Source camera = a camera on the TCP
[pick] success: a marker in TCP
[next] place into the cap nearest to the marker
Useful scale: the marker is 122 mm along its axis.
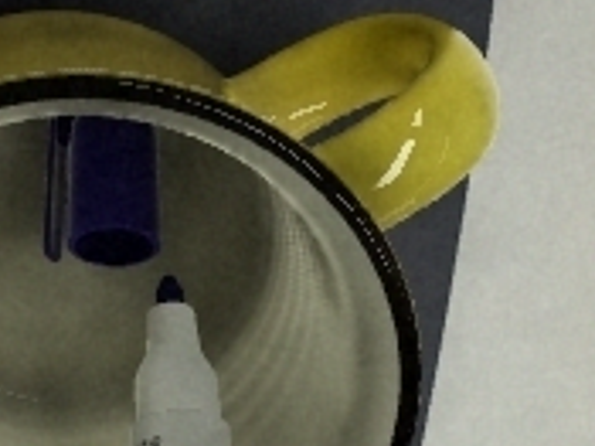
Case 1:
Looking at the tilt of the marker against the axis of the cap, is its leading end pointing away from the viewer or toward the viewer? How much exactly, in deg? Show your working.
If it were straight, the marker would be seen about 63° from end-on
It's seen about 56° from end-on
Its tail end leans 63 - 56 = 7° toward the viewer, so its leading end points away from the viewer
Answer: 7° away
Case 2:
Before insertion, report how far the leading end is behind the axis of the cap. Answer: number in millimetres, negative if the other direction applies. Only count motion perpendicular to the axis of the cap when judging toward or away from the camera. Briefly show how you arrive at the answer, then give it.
Leading end at [168, 275], cap at [113, 247]
Gap along the axis ≈ 10.1 mm
Pushed straight in, it lands at [167, 221]
Its miss has a component of 26.6 px toward the viewer
Scale that way ≈ 2.82 px/mm
Offset = 26.6 / 2.82 = 9.4 mm
Answer: -9.4
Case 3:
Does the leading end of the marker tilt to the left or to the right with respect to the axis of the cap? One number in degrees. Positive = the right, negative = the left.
-3
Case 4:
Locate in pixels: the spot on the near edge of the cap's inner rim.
[112, 228]
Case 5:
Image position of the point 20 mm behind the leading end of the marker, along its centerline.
[176, 382]
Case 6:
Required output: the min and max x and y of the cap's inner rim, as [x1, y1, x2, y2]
[74, 228, 153, 264]
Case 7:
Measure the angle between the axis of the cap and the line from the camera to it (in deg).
62
